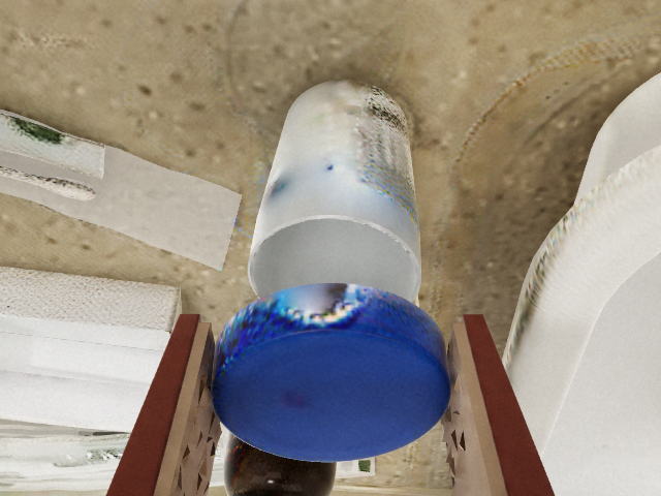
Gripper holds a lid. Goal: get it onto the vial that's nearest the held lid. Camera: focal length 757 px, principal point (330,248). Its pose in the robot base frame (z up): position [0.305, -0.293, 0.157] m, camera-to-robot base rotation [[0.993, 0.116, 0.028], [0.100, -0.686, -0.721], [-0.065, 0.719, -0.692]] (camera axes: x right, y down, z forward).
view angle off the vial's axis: 49°
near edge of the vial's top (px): (338,215)

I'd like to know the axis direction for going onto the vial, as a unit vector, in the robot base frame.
[0.00, 0.00, -1.00]

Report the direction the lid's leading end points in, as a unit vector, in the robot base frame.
[-0.08, -0.02, -1.00]

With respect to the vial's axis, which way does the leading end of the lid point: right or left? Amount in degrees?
5° left

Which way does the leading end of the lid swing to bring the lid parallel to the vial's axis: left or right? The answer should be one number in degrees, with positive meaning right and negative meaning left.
5
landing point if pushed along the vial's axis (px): (339,247)

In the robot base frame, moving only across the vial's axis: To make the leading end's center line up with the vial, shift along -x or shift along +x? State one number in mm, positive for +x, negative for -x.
0.0
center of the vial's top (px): (333,279)
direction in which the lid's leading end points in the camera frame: [-0.02, -0.71, 0.70]
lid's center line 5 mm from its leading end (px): (330,382)

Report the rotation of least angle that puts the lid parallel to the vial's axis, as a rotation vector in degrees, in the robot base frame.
[1, -5, 0]
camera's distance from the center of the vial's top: 15.8 cm

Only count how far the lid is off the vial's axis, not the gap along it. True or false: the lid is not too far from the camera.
True

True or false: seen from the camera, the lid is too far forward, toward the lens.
True
